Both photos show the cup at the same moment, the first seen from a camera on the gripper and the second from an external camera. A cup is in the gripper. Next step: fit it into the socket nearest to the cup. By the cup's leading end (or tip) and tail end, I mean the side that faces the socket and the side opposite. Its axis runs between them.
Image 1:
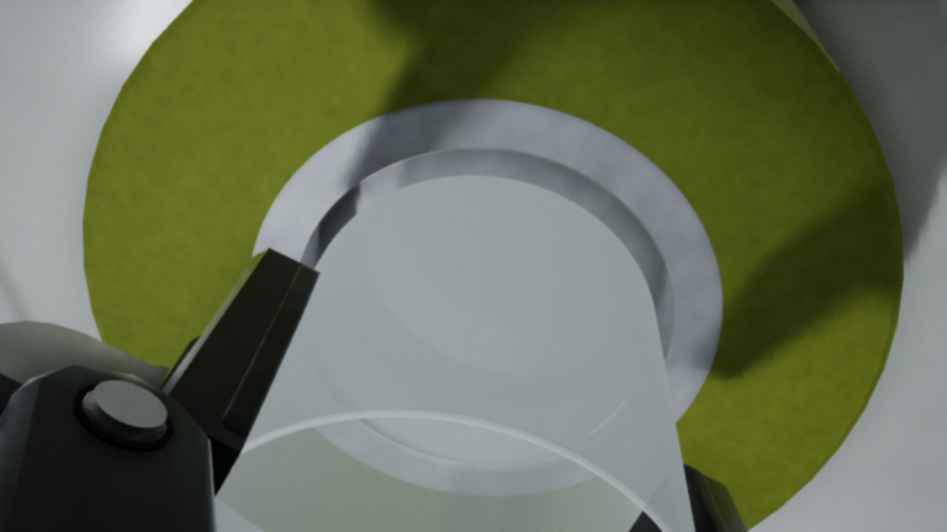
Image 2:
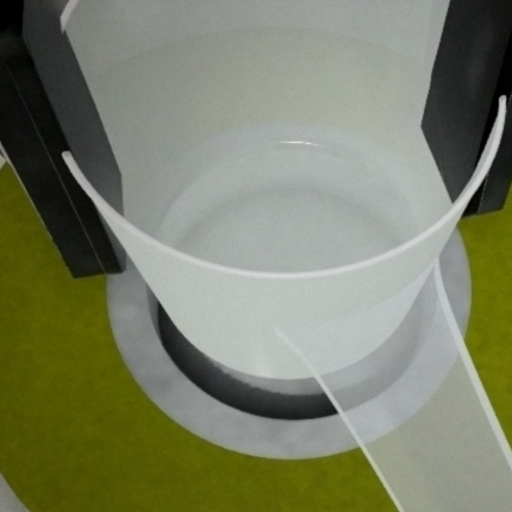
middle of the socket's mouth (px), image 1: (482, 320)
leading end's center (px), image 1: (480, 331)
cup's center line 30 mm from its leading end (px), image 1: (451, 493)
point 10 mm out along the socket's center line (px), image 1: (476, 366)
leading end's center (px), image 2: (291, 251)
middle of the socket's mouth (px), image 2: (298, 275)
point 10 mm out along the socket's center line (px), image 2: (301, 252)
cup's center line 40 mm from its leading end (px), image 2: (288, 114)
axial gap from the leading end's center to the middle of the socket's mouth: 5.9 mm
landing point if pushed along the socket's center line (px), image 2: (290, 265)
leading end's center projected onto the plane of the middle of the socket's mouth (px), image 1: (483, 305)
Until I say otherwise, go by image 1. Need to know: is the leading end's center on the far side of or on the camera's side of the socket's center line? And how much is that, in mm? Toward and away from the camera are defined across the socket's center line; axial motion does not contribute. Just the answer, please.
camera's side, 2.3 mm
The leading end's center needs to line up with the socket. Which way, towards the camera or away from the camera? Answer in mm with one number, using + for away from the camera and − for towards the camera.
2.3
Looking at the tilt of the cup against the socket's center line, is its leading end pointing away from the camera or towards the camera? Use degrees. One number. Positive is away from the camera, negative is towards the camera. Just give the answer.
2
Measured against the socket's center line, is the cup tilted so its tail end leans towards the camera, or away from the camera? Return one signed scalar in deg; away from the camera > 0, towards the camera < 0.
-2
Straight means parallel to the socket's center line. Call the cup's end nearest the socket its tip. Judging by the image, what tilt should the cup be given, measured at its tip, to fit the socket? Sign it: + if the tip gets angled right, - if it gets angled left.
-2°
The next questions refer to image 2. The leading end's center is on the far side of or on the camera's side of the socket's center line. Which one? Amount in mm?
far side, 1.7 mm
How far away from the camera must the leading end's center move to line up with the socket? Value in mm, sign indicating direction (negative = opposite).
-1.7
